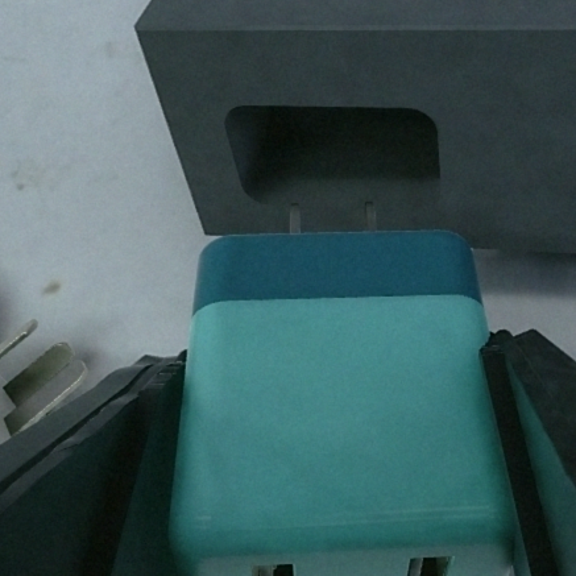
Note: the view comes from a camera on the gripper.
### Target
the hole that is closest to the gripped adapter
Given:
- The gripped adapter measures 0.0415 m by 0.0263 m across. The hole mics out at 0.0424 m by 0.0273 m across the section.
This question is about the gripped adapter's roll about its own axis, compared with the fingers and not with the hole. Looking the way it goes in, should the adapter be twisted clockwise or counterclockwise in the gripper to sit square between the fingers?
It should be twisted counterclockwise in the gripper.
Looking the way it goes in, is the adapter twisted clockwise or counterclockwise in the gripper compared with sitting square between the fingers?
It's twisted clockwise in the gripper.
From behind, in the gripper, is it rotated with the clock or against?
with
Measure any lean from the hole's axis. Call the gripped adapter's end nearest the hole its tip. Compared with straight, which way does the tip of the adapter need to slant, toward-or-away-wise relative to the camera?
Toward the camera
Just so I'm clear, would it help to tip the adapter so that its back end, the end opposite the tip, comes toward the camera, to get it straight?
No
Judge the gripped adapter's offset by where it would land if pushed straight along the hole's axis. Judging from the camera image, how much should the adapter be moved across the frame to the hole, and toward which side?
2.0 mm toward the left
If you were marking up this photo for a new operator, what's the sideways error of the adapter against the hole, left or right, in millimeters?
Right, 2.0 mm
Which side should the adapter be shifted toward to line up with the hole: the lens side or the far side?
the far side
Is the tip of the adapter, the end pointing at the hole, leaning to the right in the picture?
No
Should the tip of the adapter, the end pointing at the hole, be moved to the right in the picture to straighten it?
Yes
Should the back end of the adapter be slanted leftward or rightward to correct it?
It should be slanted leftward.
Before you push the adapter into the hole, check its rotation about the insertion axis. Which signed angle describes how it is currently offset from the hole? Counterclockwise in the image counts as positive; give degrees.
-8°
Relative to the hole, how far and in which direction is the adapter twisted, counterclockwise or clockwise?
It's twisted 8° clockwise.
